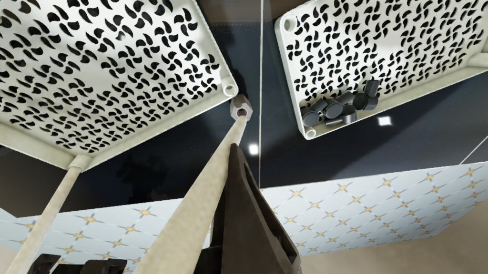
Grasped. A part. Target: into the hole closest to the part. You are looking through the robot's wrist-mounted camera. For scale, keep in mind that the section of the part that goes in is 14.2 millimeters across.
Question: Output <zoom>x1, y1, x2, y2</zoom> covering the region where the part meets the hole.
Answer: <zoom>180, 80, 280, 180</zoom>
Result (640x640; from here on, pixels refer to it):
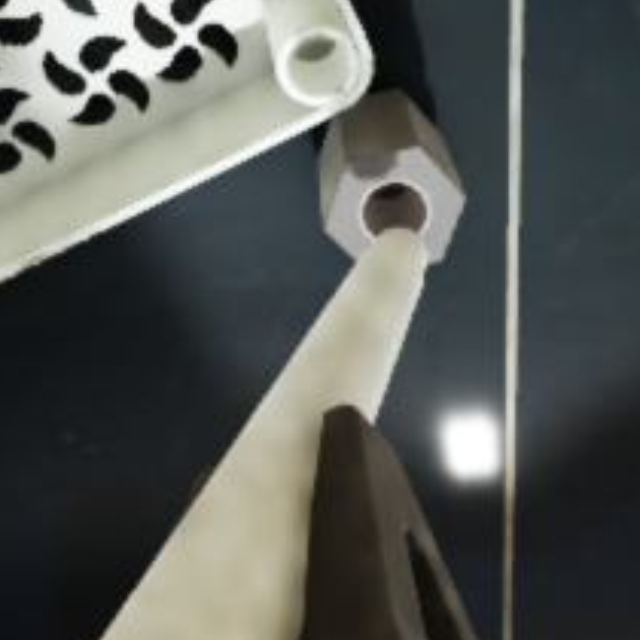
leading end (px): x=399, y=254
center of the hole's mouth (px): x=394, y=213
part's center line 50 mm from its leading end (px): x=365, y=323
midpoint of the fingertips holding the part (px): x=298, y=457
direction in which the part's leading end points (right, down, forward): [0.11, -0.35, 0.93]
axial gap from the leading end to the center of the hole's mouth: 1.83 cm
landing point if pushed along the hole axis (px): x=392, y=221
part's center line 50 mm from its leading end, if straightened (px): x=427, y=374
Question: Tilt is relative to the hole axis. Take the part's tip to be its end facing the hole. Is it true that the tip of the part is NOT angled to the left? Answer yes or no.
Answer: yes
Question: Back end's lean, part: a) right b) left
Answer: b
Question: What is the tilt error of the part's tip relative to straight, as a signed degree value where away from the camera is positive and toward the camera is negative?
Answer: +14.0°
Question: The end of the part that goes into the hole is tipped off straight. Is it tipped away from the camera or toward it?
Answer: away
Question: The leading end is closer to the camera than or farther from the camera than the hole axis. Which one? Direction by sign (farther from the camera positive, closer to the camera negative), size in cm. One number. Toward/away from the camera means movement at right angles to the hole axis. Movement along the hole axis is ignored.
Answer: +0.19
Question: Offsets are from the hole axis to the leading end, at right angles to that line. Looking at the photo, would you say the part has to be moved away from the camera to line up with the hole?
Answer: No
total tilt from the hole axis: 17.1°
